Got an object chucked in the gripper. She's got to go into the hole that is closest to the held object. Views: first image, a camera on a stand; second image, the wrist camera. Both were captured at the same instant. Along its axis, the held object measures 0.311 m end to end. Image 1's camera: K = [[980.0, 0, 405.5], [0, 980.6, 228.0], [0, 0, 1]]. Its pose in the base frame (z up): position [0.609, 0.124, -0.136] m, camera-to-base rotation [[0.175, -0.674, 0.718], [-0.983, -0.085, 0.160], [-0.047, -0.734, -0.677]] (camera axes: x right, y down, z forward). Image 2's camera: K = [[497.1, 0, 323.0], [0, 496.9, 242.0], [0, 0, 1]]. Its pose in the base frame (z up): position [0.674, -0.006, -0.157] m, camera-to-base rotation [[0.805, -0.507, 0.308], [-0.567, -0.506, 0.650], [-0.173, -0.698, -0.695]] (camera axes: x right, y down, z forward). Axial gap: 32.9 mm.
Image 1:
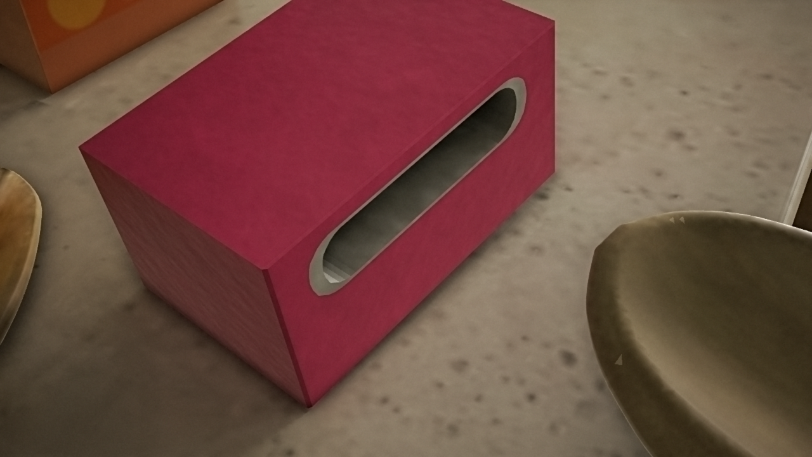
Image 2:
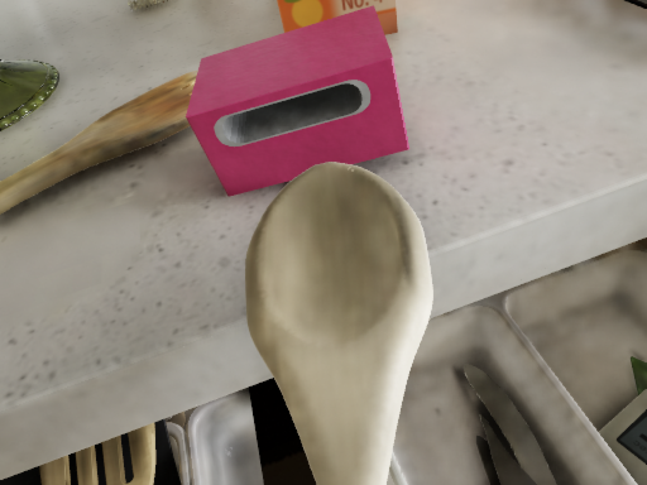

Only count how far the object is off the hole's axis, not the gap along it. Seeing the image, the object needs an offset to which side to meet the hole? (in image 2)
The left
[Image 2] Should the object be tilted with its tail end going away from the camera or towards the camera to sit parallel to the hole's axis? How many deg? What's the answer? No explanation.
11° towards
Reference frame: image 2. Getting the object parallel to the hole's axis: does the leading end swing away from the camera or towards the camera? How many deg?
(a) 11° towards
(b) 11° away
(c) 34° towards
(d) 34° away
b
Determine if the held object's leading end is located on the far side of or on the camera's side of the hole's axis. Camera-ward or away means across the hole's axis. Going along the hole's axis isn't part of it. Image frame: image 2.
Far side
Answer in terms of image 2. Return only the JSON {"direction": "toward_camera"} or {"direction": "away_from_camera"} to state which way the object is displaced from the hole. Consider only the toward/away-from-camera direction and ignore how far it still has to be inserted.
{"direction": "away_from_camera"}
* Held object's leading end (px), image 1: x=604, y=240
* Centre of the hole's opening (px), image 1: x=426, y=181
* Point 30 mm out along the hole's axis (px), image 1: x=559, y=251
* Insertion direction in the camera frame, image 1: [-0.74, -0.43, 0.51]
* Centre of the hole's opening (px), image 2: x=291, y=114
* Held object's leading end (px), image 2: x=324, y=167
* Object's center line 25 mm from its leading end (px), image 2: x=329, y=226
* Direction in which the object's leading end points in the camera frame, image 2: [-0.07, -0.82, 0.56]
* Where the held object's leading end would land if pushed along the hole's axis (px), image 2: x=318, y=117
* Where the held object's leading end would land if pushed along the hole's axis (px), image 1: x=461, y=167
